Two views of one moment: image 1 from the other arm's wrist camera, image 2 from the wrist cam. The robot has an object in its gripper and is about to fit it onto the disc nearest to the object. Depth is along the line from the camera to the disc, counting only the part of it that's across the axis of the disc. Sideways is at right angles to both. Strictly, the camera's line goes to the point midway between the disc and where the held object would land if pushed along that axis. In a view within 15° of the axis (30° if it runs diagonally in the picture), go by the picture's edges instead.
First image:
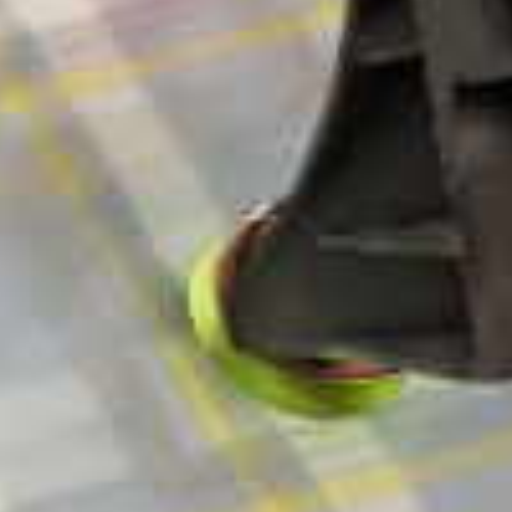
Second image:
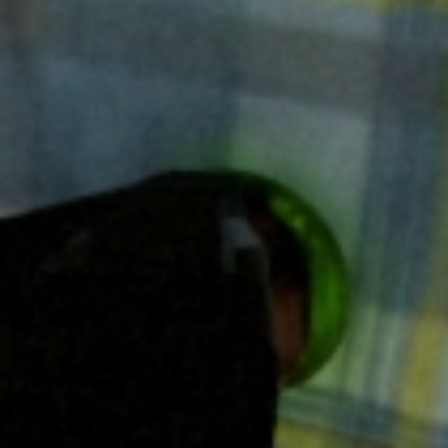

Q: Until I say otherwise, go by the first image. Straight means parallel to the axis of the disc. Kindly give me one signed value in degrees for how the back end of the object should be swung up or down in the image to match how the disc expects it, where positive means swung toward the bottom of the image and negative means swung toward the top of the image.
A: -3°
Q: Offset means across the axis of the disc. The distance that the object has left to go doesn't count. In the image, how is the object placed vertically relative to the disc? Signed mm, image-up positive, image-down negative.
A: +2 mm
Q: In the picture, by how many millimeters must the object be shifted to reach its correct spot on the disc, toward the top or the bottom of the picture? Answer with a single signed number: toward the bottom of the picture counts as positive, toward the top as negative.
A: +2 mm
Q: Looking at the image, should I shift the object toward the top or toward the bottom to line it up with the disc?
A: Shift it toward the bottom of the image.
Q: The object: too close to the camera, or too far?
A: Too far
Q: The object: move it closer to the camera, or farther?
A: Closer
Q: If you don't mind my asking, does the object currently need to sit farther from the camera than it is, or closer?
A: closer
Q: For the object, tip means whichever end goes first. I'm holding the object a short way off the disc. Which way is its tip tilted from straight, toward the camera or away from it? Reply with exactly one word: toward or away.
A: away
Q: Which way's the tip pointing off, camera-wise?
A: Away from the camera.
